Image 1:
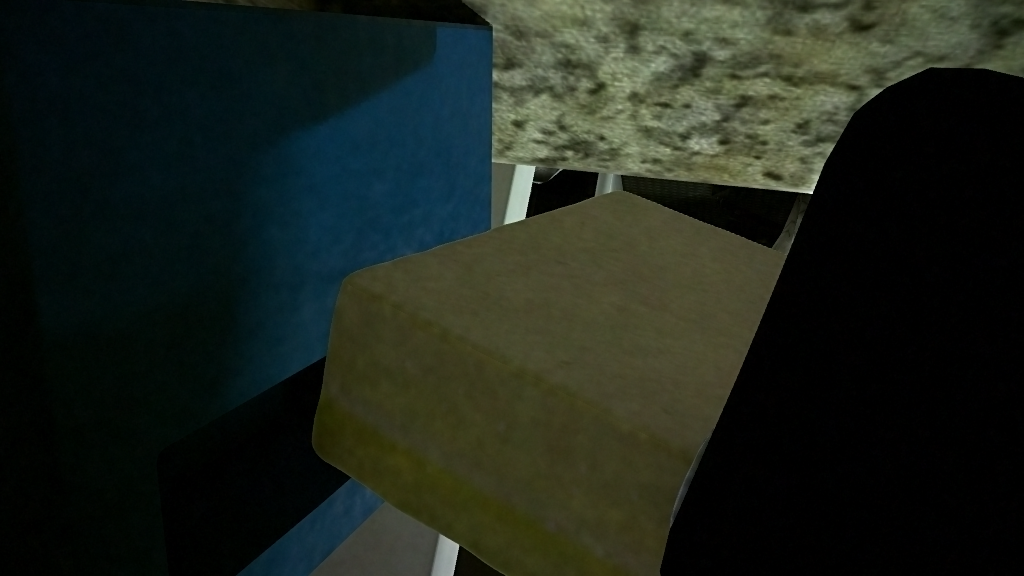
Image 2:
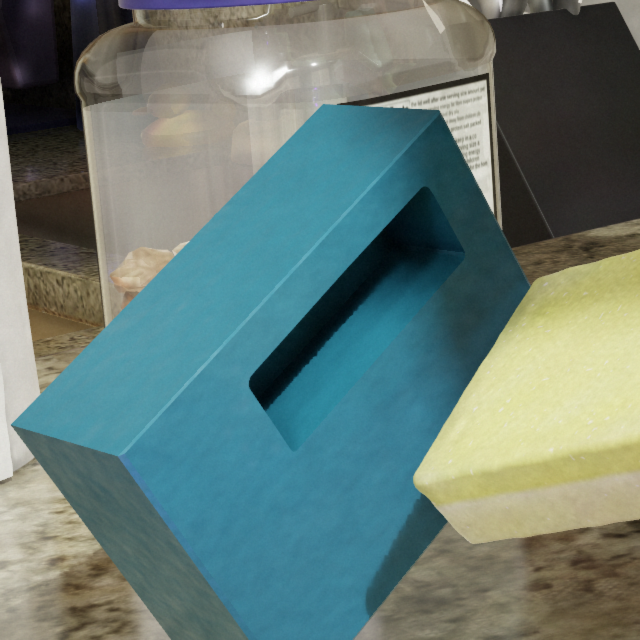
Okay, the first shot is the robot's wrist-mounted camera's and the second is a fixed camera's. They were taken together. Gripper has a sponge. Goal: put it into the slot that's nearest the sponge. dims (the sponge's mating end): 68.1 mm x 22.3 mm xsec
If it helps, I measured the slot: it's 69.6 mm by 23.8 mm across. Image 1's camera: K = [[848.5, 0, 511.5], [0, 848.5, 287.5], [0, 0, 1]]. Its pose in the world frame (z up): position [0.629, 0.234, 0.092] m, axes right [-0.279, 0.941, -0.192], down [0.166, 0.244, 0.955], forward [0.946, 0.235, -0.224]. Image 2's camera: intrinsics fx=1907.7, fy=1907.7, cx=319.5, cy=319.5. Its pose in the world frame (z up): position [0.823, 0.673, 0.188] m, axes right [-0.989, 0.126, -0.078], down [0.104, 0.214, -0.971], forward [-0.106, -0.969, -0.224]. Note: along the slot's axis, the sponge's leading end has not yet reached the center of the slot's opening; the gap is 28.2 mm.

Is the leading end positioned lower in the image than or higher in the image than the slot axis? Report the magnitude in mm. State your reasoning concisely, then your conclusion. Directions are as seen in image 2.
Leading end at (500, 406), slot at (361, 315)
Gap along the axis ≈ 28.2 mm
Pushed straight in, it lands at (414, 388)
Its miss has a component of 62.1 px down in the image
Scale that way ≈ 4.23 px/mm
Offset = 62.1 / 4.23 = 14.7 mm
Answer: 14.7 mm lower
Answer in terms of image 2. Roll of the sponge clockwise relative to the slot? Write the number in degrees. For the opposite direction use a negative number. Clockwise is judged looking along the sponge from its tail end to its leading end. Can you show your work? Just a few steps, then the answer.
Across its leading end, its midline runs from (471, 373) to (528, 438)
Matched to the slot, that would run from (471, 372) to (527, 439)
So it's rolled about 1° counterclockwise
Answer: -1
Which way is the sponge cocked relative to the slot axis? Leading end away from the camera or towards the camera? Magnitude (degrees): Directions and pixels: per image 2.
6° away
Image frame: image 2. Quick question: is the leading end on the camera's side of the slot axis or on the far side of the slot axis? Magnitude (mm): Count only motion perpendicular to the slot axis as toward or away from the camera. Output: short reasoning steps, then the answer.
Image 2: leading end at (500, 406), slot at (361, 315)
Image 1: leading end at (488, 291), slot at (326, 429)
Let g be the gap along the axis, d the offset away from image 2's camera, and s the offset downward in image 2
s ≈ 14.7 mm
In image 2 it looks 34.9 mm out along the axis: 0.69 g + 0.73 d - 0.02 s = 34.9
In image 1 it looks 16.8 mm out along the axis: 0.86 g - 0.47 d + 0.19 s = 16.8
Solving: g = 28.1 mm, d = 21.6 mm
Answer: 21.6 mm to the far side
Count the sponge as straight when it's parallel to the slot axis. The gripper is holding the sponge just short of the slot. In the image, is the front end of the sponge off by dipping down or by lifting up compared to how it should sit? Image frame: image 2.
down
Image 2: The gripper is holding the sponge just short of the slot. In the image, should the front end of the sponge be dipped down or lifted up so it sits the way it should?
up
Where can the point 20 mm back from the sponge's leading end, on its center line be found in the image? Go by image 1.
(618, 356)
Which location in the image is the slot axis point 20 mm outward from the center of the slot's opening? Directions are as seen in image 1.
(442, 451)
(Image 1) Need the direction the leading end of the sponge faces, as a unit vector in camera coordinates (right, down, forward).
[-0.83, -0.40, 0.40]
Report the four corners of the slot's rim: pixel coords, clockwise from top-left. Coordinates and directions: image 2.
(426, 180), (467, 256), (293, 455), (245, 380)
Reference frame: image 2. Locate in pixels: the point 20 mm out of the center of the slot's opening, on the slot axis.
(421, 325)
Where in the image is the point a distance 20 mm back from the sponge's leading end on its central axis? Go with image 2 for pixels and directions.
(561, 392)
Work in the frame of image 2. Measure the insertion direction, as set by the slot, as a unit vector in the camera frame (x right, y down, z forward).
[-0.66, -0.12, 0.74]
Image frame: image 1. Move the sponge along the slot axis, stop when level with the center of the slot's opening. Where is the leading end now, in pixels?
(309, 270)
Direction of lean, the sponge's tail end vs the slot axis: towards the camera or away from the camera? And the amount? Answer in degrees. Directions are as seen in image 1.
3° towards
